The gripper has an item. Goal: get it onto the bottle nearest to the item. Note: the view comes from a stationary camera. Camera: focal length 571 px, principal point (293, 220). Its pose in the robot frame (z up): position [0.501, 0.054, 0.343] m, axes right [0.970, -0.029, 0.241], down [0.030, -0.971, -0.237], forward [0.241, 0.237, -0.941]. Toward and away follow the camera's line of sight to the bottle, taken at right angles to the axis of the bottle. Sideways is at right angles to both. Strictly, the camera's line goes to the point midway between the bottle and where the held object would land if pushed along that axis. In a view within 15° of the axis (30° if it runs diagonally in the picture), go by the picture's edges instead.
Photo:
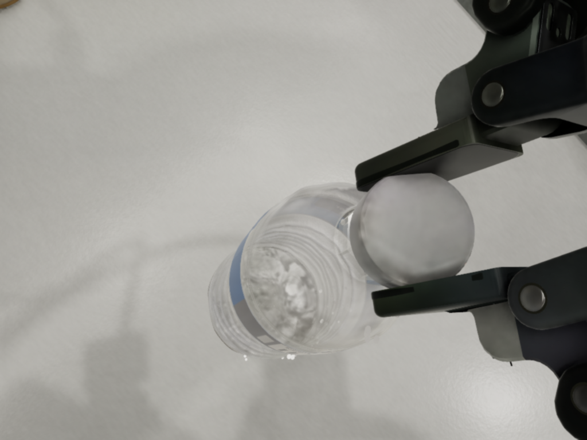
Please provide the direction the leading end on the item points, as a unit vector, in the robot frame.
[0.12, 0.02, -0.99]
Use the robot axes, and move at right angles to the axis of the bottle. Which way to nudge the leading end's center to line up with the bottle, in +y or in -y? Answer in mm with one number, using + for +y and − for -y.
2
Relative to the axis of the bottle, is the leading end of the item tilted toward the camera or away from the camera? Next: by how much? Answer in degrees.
7° away
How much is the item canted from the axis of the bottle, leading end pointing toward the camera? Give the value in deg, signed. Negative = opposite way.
-7
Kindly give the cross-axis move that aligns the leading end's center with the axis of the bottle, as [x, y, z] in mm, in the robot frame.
[0.0, 2.1, 0.0]
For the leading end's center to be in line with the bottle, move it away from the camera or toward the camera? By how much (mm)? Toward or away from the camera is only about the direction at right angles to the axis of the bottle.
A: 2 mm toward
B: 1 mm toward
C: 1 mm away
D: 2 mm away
C
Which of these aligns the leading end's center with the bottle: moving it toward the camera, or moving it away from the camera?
away
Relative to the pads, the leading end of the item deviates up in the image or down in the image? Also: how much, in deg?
0°
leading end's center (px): (403, 235)
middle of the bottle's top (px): (385, 237)
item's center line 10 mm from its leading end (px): (416, 228)
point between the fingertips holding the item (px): (389, 240)
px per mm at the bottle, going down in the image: 3.5
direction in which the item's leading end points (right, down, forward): [-0.13, 0.22, 0.97]
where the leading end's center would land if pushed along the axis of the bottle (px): (385, 244)
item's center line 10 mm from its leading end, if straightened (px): (420, 227)
